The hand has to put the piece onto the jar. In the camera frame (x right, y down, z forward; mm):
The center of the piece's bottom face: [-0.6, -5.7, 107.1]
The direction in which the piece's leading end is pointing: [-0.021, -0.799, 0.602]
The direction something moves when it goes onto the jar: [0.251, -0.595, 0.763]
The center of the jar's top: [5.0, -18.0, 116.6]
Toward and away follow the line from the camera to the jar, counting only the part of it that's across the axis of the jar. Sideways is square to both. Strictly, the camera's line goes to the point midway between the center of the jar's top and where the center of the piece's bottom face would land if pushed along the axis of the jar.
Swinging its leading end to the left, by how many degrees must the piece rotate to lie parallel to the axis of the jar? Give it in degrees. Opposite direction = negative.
-20

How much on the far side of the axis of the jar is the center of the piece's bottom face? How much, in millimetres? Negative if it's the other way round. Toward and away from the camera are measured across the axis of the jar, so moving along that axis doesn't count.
4

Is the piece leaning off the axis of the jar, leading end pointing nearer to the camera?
Yes
